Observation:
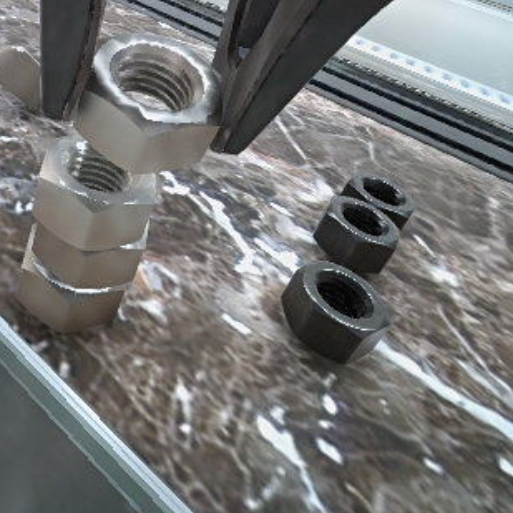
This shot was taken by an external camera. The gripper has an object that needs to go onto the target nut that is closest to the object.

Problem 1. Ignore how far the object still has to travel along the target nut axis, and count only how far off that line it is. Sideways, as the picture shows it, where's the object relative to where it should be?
Too far right

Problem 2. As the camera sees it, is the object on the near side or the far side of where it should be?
the near side

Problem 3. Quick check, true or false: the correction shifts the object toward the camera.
False

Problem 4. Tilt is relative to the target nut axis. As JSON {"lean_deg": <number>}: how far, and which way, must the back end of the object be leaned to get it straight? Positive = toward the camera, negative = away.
{"lean_deg": -15}
